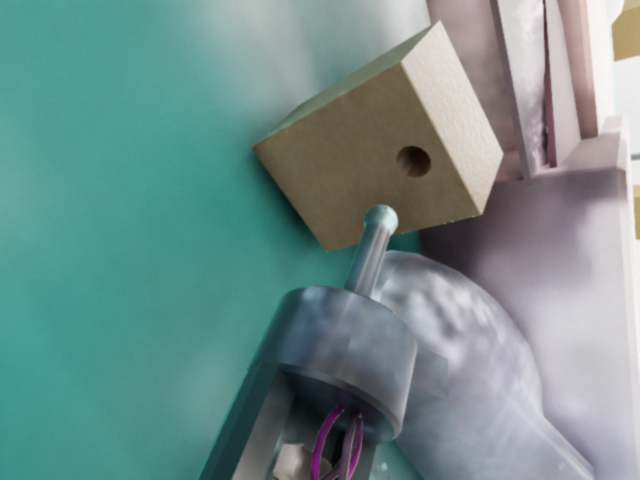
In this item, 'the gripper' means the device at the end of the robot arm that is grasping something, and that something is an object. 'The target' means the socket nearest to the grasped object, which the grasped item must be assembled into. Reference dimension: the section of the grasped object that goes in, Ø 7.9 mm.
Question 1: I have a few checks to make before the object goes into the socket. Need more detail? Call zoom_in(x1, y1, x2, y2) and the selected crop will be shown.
zoom_in(280, 110, 510, 340)
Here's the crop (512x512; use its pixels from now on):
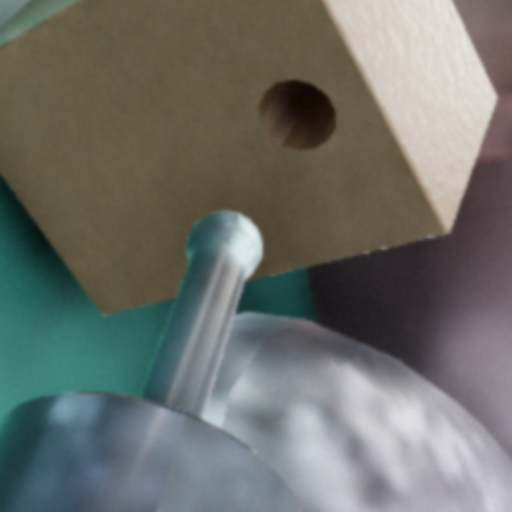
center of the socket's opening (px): (296, 115)
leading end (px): (232, 223)
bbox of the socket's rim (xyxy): [258, 80, 335, 149]
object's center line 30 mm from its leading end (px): (153, 460)
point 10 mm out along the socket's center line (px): (268, 161)
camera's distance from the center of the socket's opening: 11.6 cm
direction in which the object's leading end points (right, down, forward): [0.32, -0.72, 0.62]
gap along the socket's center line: 20.9 mm
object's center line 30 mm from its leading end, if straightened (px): (106, 428)
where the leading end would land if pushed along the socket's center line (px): (294, 121)
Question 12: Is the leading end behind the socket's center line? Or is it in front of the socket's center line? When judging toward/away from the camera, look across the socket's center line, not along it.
behind
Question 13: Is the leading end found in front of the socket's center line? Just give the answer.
no
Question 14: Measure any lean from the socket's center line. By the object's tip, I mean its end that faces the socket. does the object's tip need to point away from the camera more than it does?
yes
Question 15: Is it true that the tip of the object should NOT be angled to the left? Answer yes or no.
yes
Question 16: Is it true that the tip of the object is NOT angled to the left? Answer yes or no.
no
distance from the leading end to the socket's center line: 0.9 mm
